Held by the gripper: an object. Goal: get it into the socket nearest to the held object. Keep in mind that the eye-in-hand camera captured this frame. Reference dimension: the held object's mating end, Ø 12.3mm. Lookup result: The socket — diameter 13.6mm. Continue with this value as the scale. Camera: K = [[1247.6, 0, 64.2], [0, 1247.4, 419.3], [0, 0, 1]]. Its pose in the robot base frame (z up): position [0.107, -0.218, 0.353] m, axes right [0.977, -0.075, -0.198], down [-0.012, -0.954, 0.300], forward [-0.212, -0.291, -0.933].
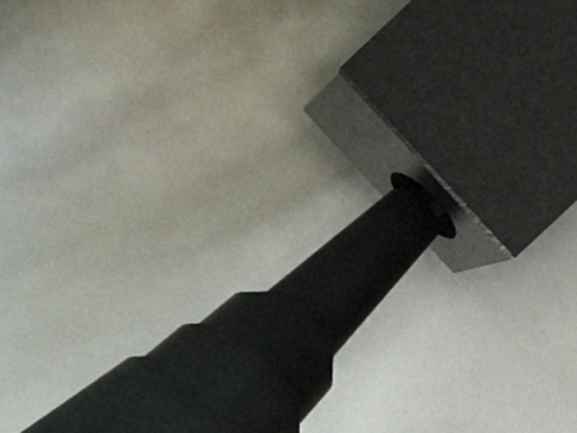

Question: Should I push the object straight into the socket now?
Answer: No. Tilt the object's rear end 12° farther from the camera, pivoting on its leading end. Move the object 1.9 mm closer to the camera. Then slide it straight in.
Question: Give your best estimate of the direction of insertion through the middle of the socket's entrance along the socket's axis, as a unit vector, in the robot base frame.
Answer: [0.72, 0.61, -0.33]
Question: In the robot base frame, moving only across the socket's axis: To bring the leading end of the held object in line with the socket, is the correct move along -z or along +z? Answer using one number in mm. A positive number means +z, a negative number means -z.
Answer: +1.8
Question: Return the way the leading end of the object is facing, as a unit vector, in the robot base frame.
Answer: [0.67, 0.53, -0.52]
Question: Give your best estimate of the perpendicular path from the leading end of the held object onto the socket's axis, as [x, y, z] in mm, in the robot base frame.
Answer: [0.3, 0.6, 1.8]
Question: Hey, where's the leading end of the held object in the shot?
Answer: (413,214)
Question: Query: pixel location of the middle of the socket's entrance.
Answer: (422,205)
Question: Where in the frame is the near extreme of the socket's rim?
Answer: (433,196)
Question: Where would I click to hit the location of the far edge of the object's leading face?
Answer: (401,225)
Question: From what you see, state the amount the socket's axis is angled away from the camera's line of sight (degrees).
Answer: 73°
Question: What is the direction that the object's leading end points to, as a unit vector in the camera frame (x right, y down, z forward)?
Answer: [0.72, -0.67, 0.19]
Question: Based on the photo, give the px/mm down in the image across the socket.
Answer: 6.6
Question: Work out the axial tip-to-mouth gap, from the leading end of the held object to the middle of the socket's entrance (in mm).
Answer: 1.4 mm
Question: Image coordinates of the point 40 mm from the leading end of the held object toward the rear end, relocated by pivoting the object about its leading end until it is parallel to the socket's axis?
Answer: (222,393)
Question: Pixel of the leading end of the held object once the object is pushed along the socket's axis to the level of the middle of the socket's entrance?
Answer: (419,207)
